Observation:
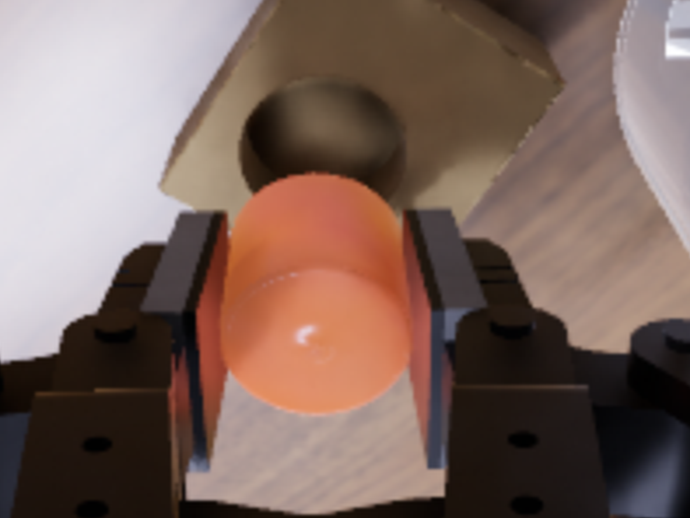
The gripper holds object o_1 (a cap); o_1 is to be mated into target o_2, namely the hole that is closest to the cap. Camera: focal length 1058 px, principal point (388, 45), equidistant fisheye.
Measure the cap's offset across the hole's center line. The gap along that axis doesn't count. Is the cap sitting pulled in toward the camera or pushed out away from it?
Pushed out away from the camera, 8 mm.
